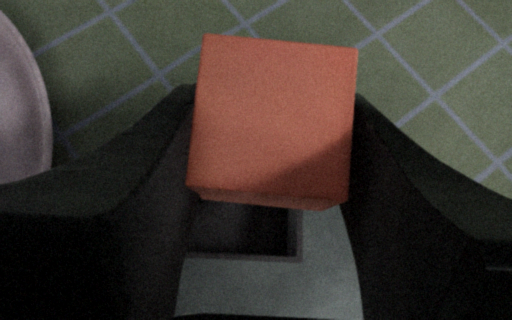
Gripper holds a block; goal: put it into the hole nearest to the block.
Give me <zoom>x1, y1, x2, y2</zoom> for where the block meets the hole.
<zoom>120, 60, 380, 320</zoom>
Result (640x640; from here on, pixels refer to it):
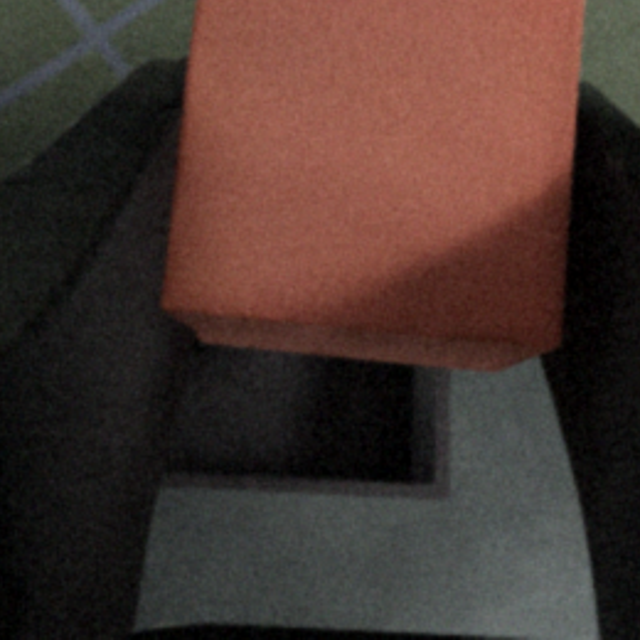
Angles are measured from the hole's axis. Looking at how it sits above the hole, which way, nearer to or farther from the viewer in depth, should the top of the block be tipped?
Away from the viewer
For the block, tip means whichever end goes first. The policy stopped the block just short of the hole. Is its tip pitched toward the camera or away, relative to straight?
Its tip is pitched away from the camera.
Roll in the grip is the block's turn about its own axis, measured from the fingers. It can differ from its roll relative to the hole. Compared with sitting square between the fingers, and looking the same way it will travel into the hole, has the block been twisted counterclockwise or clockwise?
clockwise
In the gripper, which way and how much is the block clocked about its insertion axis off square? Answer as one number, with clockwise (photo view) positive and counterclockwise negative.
2°
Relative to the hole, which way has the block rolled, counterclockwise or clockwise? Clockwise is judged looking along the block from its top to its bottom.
clockwise
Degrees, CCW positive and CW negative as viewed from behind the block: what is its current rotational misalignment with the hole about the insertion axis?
-3°
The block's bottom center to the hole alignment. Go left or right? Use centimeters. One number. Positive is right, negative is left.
-0.4
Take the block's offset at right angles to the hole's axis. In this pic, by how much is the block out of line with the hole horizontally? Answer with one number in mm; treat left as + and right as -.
-4 mm
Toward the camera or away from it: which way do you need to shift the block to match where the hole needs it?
Toward
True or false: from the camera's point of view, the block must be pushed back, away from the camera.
False
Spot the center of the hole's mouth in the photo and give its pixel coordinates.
(299, 338)
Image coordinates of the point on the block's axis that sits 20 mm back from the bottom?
(371, 173)
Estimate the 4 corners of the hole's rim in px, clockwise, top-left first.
(171, 201), (437, 219), (435, 484), (147, 470)
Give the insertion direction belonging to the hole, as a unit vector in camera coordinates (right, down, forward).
[-0.08, 0.32, 0.94]
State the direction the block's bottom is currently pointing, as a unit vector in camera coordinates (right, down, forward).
[-0.01, 0.17, 0.99]
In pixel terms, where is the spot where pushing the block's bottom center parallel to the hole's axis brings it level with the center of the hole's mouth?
(351, 255)
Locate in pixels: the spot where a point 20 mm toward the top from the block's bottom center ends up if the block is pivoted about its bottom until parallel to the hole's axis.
(384, 144)
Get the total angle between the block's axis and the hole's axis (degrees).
10
